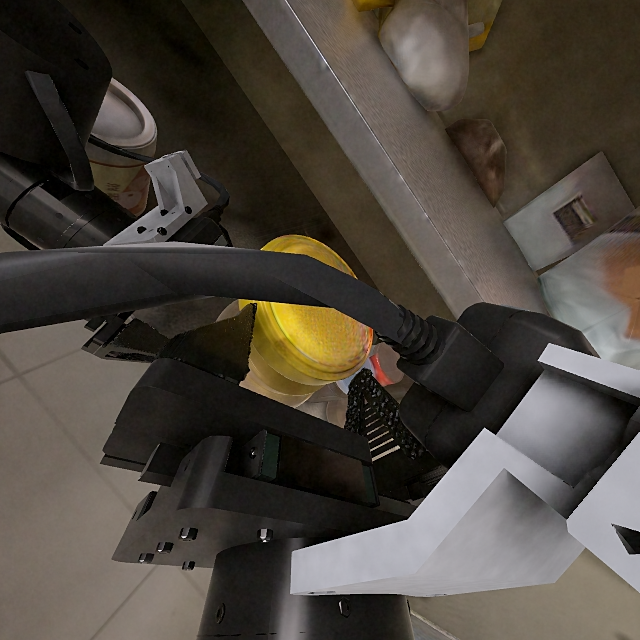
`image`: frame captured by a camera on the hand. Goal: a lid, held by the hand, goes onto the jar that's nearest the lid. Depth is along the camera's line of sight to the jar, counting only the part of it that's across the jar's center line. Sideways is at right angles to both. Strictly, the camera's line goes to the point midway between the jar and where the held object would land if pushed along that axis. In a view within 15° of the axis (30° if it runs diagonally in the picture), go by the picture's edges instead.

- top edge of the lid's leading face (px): (271, 247)
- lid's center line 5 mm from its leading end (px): (313, 308)
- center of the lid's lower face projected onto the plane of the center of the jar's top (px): (288, 325)
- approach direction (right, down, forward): [-0.60, 0.36, 0.72]
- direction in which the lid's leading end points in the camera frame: [-0.63, 0.32, 0.70]

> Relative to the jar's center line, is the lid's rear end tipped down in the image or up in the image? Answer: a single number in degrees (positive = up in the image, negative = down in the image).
-3

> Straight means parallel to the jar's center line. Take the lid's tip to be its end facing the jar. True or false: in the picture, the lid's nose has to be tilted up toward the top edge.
False

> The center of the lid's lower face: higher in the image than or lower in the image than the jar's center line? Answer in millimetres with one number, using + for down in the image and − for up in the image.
-10.6
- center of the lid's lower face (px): (309, 310)
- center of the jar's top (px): (297, 333)

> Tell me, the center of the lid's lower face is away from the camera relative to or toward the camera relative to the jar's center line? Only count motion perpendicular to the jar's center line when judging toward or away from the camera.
toward

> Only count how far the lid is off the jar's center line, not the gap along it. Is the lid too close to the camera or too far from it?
Too close
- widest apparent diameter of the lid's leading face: 148 px
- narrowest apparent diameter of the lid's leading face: 109 px
